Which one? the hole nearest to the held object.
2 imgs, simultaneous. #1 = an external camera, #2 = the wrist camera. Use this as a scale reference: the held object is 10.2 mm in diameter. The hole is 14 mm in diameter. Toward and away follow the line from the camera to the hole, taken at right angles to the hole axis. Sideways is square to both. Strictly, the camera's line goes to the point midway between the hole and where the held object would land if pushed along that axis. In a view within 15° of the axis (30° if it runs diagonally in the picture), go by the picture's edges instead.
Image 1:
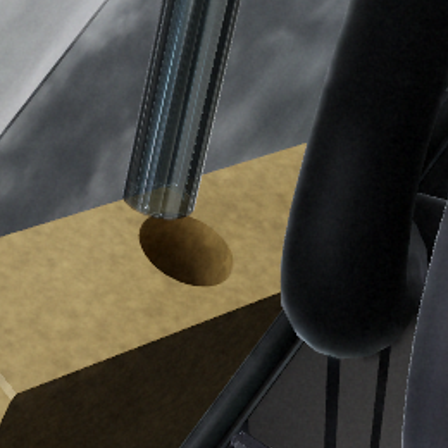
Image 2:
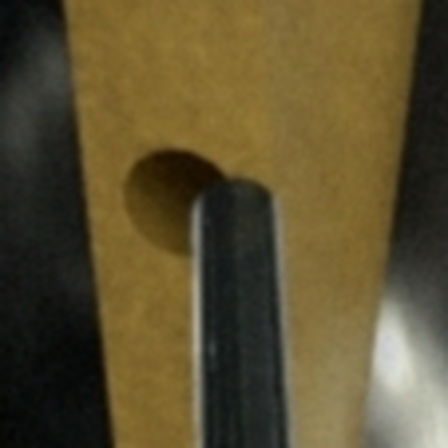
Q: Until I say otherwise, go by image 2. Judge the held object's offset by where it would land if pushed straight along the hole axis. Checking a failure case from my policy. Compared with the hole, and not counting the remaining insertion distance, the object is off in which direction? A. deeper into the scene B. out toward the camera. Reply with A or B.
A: B

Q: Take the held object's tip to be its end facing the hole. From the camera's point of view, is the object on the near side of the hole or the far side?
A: The near side.

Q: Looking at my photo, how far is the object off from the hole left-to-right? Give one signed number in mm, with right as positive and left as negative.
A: +6.5 mm

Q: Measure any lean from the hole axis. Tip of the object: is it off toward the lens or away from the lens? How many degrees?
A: Away from the lens, 7°

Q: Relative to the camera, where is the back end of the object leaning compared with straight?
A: Toward the camera

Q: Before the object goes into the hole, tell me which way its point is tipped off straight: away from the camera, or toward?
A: Away

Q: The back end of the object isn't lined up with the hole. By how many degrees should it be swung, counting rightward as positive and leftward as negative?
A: -13°

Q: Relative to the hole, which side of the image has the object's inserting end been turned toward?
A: Left
